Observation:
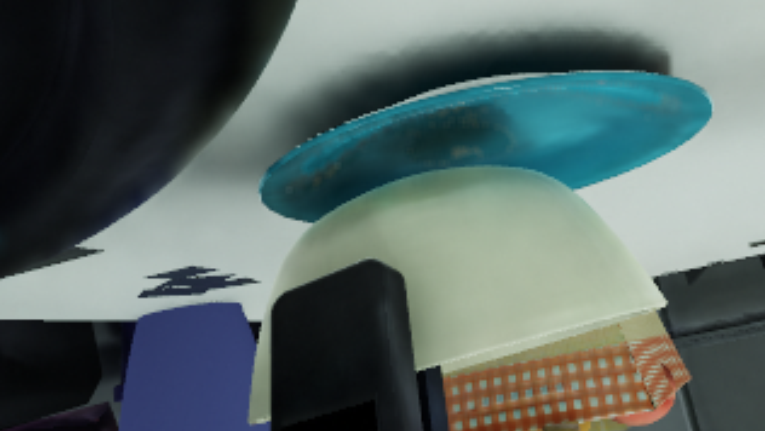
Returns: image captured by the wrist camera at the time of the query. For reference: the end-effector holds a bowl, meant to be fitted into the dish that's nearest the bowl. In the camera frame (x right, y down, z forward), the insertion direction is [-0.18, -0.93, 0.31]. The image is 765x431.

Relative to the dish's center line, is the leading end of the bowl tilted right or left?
Left
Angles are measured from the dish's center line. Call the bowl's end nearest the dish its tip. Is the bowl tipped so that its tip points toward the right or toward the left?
Its tip points toward the left.
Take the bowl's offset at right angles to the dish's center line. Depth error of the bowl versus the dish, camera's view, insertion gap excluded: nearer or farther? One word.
nearer
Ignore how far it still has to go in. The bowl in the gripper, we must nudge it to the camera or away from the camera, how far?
Away from the camera, 6.6 mm.
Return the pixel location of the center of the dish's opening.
(488, 168)
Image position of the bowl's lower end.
(417, 192)
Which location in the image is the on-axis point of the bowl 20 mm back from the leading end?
(441, 285)
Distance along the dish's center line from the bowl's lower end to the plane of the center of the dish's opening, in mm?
4.1 mm
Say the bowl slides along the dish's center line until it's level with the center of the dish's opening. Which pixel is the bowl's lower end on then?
(414, 174)
